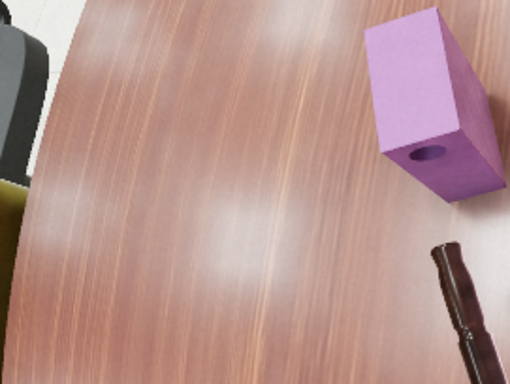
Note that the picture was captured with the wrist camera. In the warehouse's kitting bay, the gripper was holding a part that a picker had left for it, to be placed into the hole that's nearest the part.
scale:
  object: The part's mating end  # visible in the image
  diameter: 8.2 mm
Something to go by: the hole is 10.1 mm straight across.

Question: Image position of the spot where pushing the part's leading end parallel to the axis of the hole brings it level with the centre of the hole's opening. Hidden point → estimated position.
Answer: [427, 153]
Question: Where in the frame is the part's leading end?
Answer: [444, 245]
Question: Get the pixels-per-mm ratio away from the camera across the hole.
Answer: 1.4
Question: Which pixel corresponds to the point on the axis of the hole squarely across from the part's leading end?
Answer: [445, 245]
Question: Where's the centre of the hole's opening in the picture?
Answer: [428, 153]
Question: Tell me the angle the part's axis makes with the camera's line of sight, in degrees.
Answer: 82 degrees
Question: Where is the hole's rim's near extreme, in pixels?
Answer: [426, 146]
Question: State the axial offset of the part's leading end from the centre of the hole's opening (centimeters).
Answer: 2.47 cm
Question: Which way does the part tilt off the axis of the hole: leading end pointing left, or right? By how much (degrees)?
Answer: Left, 6 degrees
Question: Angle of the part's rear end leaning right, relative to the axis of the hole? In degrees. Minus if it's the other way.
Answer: 6
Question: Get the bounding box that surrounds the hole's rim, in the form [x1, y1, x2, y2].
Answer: [408, 145, 447, 160]
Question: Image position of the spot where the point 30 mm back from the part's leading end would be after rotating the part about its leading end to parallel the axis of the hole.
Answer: [469, 365]
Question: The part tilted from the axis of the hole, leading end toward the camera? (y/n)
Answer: Yes
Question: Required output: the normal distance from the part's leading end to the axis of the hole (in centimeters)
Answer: 0.02 cm
